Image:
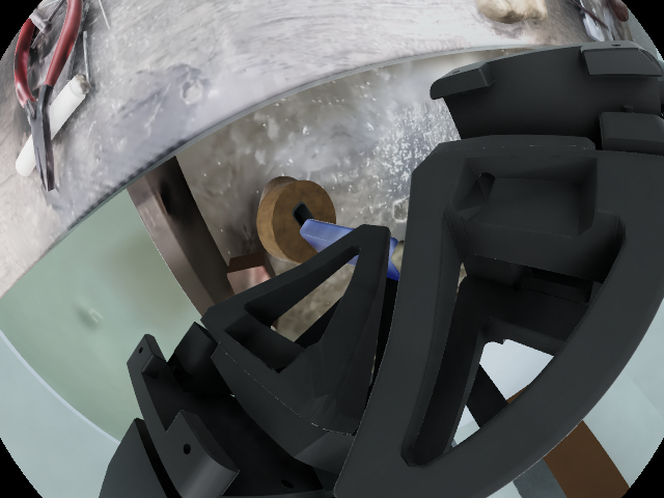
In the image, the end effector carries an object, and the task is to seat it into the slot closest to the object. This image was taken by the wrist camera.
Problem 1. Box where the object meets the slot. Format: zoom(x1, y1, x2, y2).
zoom(230, 150, 420, 340)
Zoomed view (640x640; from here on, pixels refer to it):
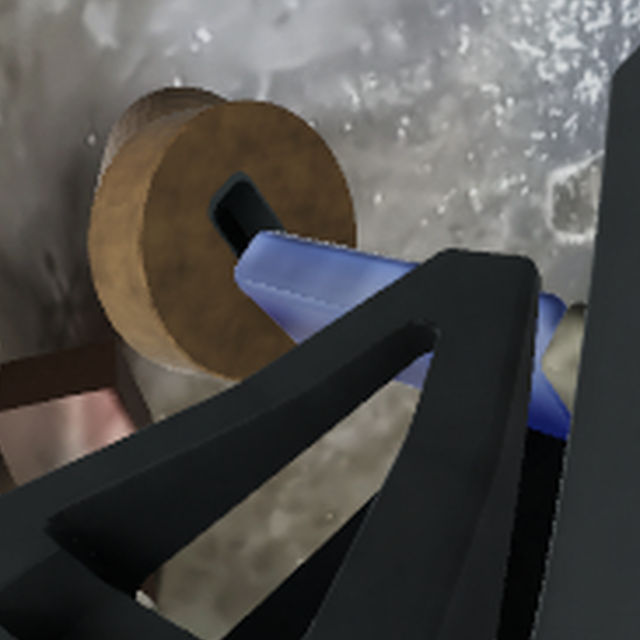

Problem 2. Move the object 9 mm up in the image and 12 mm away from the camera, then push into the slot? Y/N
No. Swing the object's back end 8.9 deg up in the image, pivoting on its leading end. Turn it 10.8 deg clockwise, as seen from its back end. Then make that move, and guide it straight in.

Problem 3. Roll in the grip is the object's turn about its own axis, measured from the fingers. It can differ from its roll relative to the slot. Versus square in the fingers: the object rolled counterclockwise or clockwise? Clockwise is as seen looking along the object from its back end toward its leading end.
counterclockwise

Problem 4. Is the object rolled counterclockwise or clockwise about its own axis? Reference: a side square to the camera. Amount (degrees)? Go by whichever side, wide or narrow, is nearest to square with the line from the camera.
clockwise, 22.6 deg

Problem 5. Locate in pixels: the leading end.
(279, 289)

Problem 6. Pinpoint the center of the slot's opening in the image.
(259, 240)

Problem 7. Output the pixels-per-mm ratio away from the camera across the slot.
3.9

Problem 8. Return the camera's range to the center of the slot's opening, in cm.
17.6 cm

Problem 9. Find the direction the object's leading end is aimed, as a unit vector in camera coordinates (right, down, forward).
[-0.68, -0.22, 0.69]

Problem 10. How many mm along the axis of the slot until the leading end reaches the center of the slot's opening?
20 mm

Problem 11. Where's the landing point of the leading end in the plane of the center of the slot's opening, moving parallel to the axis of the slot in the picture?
(210, 286)
